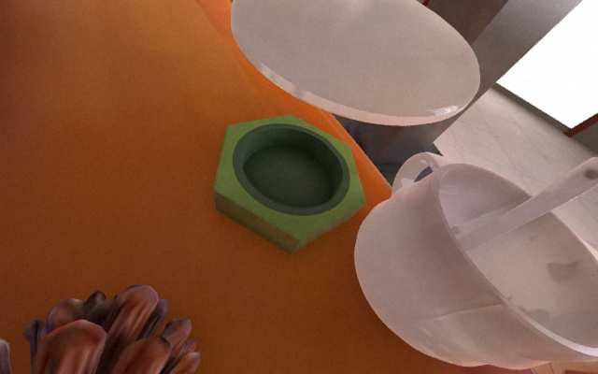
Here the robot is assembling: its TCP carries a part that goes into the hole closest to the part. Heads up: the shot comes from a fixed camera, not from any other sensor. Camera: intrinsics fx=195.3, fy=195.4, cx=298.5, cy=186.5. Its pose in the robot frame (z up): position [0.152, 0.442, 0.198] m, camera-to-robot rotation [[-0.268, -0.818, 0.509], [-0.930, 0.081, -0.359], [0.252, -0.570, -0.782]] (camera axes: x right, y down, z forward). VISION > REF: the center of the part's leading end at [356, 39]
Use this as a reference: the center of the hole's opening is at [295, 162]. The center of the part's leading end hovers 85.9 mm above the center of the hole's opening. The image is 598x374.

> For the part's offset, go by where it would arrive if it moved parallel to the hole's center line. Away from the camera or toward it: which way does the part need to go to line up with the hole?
away
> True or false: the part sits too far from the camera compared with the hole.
False
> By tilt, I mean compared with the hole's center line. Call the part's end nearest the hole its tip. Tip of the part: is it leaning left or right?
Right.
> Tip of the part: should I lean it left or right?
Left.
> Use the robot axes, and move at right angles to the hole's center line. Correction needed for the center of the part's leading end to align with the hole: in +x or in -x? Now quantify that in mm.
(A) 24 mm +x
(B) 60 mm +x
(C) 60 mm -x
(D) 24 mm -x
A
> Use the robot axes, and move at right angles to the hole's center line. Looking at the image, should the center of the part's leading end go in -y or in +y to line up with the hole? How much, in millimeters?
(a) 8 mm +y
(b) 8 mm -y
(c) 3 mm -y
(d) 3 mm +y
b
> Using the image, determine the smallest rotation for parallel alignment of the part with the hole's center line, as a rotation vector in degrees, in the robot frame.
[7, 6, 0]
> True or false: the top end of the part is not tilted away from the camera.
True
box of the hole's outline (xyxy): [241, 128, 343, 207]
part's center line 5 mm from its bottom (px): [363, 20]
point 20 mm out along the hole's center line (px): [302, 141]
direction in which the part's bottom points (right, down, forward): [-0.16, 0.47, 0.87]
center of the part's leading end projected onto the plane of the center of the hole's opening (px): [293, 190]
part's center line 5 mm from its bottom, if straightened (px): [364, 20]
